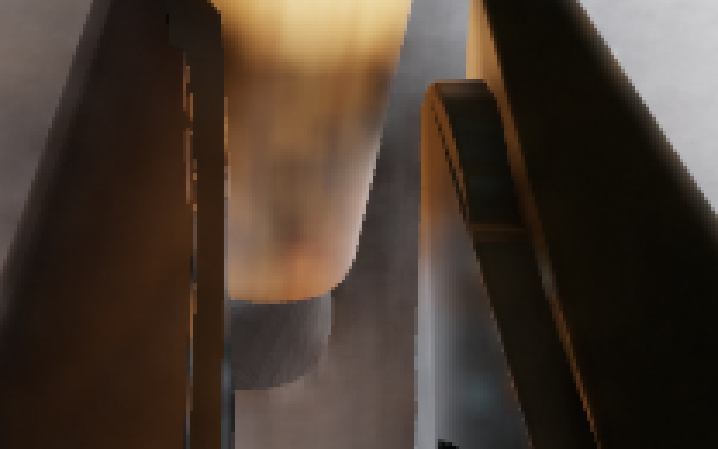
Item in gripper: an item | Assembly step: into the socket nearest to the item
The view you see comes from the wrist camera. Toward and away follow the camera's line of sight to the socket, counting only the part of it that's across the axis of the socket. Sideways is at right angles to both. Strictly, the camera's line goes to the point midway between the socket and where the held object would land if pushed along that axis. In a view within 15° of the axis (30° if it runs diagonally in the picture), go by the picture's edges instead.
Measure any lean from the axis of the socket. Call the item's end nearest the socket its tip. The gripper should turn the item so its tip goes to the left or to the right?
So the tip goes to the left.
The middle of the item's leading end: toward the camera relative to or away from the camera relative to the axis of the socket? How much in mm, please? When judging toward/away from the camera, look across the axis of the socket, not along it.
Away, 2.3 mm
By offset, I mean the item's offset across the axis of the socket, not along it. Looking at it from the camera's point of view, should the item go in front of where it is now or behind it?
front
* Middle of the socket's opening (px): (237,297)
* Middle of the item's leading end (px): (269,232)
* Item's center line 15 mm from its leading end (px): (285,95)
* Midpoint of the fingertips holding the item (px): (290,82)
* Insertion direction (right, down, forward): [-0.03, 0.37, 0.93]
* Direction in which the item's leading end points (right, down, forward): [0.06, 0.39, 0.92]
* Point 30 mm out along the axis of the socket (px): (351,25)
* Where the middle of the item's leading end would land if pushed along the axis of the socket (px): (260,252)
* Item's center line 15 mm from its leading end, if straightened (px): (324,103)
